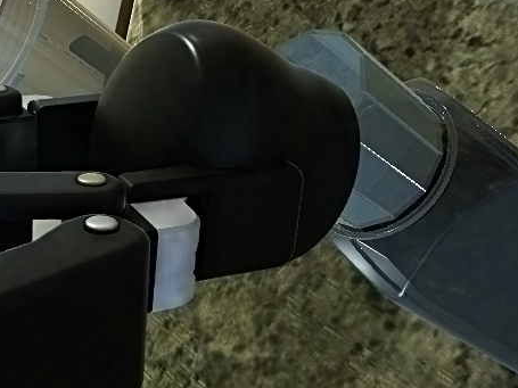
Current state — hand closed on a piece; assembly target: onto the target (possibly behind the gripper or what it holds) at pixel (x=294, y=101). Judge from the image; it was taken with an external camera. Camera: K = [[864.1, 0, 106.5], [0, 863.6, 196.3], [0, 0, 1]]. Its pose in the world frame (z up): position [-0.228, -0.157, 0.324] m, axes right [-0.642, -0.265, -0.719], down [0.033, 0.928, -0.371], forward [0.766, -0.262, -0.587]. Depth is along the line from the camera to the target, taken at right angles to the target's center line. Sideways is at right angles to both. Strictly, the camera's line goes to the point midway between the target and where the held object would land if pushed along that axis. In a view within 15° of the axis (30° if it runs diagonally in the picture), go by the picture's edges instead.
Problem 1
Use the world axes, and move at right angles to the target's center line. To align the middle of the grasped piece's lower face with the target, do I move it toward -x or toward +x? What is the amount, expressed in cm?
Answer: +x, 0.64 cm
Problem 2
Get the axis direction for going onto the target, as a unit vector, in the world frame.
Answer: [0.00, 0.00, -1.00]
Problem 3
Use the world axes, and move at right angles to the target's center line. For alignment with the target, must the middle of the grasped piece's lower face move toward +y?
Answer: no
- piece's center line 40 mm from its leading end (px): (143, 118)
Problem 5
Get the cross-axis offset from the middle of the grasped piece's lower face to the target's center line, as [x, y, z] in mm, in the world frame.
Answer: [6.4, -21.6, 0.0]
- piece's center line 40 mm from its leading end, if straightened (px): (161, 91)
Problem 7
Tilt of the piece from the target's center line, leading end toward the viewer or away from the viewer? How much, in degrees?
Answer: toward, 1°
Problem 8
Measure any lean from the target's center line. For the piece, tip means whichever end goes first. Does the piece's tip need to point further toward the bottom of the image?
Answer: Yes
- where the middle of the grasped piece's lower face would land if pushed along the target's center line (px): (297, 179)
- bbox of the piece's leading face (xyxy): [211, 72, 360, 266]
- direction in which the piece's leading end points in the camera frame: [0.81, 0.24, 0.54]
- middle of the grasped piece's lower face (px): (279, 168)
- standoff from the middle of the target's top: 0.72 cm
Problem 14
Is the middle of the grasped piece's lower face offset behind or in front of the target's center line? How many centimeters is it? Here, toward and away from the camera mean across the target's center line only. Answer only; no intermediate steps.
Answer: in front, 1.68 cm
